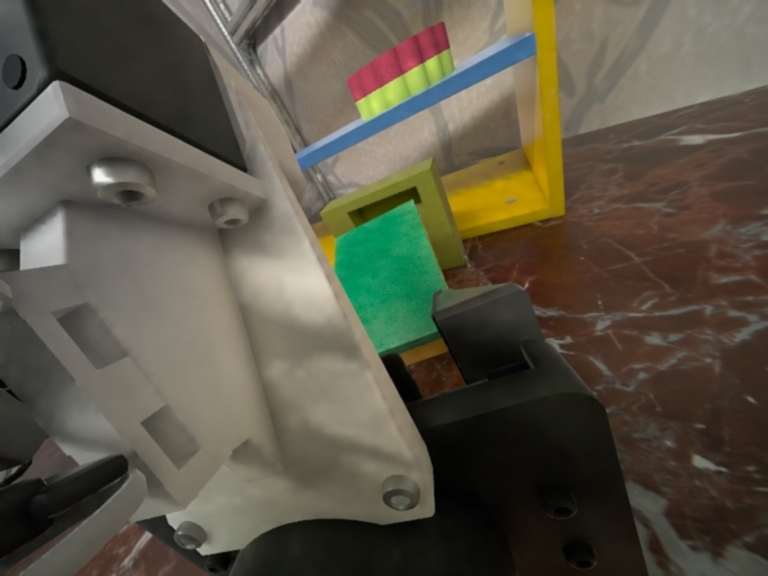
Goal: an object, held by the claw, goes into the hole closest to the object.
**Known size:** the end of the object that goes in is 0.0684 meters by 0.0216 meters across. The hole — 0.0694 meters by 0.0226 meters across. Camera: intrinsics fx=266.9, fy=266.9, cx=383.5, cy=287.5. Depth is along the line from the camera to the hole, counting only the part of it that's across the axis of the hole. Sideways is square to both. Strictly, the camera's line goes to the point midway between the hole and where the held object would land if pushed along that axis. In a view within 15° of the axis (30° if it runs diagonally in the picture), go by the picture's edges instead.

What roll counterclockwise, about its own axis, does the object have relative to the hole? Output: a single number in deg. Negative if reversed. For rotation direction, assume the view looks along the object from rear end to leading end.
0
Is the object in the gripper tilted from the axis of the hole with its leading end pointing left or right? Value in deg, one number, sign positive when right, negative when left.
-19
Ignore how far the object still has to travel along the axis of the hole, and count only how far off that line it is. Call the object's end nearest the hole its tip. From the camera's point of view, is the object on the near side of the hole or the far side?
The near side.
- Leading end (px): x=378, y=229
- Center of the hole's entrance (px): x=384, y=211
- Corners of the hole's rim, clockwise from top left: x=346, y=212, x=415, y=185, x=425, y=209, x=358, y=232
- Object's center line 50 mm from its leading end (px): x=386, y=270
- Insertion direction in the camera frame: [0.22, -0.65, 0.72]
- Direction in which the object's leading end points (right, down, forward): [-0.11, -0.71, 0.70]
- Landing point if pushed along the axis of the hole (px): x=387, y=210
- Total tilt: 20°
